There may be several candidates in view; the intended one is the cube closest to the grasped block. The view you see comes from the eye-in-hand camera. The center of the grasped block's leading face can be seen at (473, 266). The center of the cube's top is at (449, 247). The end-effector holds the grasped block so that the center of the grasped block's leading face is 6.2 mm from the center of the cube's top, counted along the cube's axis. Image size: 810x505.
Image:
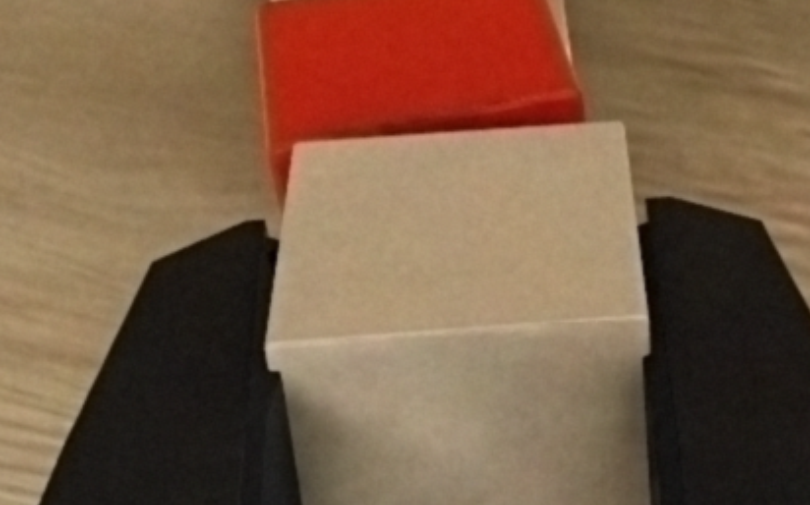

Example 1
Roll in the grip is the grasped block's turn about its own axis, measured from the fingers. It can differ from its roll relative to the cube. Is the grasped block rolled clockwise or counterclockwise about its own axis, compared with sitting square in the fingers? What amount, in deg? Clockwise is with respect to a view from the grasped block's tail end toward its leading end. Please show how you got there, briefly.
Across its leading end, its midline runs from (316, 277) to (630, 255)
Square in the fingers, that would run from (316, 278) to (630, 255)
So it's rolled about 0°
Answer: 0°

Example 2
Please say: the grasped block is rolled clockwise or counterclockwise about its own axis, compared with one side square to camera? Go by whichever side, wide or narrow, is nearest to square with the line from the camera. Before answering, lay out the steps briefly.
Across its leading end, its midline runs from (316, 277) to (630, 255)
Square to the camera, that would run from (314, 266) to (630, 266)
So it's rolled about 5° counterclockwise
Answer: counterclockwise

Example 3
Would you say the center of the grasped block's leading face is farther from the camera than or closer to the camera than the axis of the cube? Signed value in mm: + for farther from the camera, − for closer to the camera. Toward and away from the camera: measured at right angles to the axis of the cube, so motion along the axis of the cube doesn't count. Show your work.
Leading end at (473, 266), cube at (449, 247)
Gap along the axis ≈ 6.2 mm
Pushed straight on, it lands at (466, 230)
Its miss has a component of 13.2 px closer to the camera
Scale that way ≈ 8.73 px/mm
Offset = 13.2 / 8.73 = 1.5 mm
Answer: -1.5

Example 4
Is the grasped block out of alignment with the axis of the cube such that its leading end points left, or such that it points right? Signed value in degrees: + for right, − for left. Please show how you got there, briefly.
Leading end at (473, 266)
30 mm back along its center line: (474, 479)
If it were straight, that would be at (519, 474)
The difference has a component of 44.7 px left
At about 12.58 px/mm, that's 44.7 / 12.58 = 3.6 mm
Its tail end leans asin(3.6 / 30) = 7° that way, so its leading end points right
Answer: 7

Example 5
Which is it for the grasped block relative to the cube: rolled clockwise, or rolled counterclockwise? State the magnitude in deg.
clockwise, 4°

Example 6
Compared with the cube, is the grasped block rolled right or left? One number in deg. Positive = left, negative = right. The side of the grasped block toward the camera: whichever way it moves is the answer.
-4
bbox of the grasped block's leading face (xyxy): [292, 116, 636, 403]
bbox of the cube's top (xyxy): [260, 89, 618, 394]
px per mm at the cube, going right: 10.5
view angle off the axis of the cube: 34°
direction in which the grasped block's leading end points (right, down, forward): [-0.09, -0.58, 0.81]
